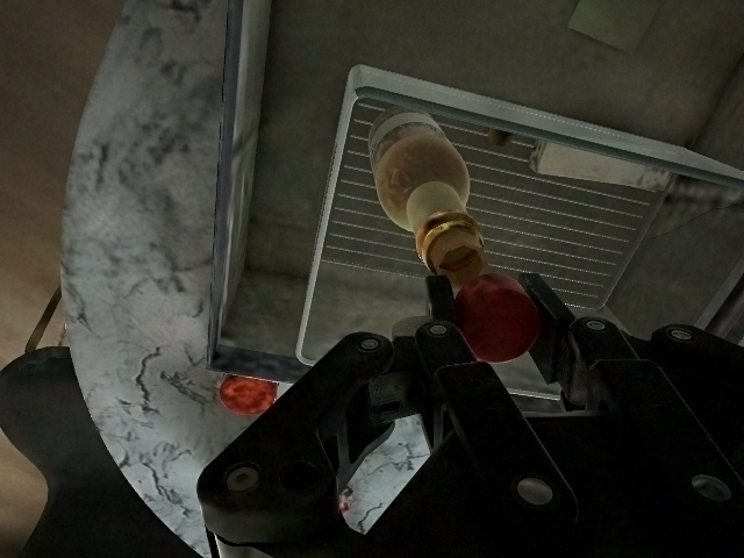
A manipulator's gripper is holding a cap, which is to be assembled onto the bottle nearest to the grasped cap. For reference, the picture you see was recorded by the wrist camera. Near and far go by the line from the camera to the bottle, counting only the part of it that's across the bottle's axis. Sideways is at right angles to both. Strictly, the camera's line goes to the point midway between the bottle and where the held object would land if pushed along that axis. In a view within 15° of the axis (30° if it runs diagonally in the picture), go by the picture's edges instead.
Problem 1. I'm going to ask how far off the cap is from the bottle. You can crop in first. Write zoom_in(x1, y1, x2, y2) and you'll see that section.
zoom_in(380, 230, 540, 390)
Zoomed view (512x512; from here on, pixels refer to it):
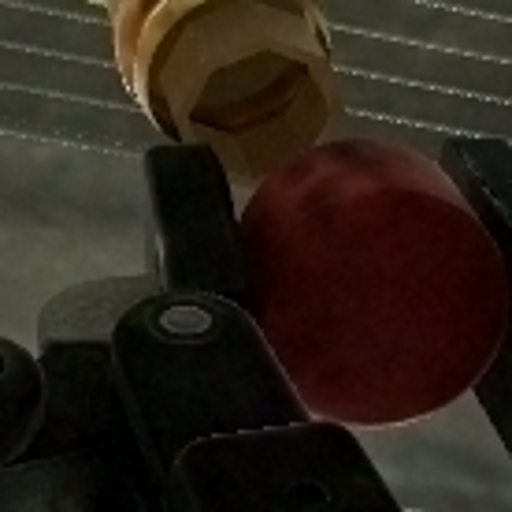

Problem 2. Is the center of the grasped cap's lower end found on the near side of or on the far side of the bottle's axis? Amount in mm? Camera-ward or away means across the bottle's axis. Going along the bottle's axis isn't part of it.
Far side, 4.1 mm

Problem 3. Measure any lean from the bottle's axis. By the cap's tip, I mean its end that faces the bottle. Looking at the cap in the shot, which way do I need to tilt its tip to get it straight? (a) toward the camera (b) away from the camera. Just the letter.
a

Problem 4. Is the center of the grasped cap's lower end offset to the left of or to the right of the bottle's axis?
Right

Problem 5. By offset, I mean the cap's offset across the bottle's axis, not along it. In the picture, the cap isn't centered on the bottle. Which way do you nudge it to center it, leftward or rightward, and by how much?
Leftward, 2.4 mm
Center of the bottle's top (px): [259, 115]
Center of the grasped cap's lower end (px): [350, 252]
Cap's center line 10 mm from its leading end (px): [375, 297]
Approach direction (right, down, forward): [-0.07, -0.51, 0.86]
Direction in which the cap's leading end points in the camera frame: [0.00, -0.36, 0.93]

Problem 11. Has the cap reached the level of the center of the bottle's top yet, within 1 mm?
No
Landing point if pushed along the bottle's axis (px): [291, 133]
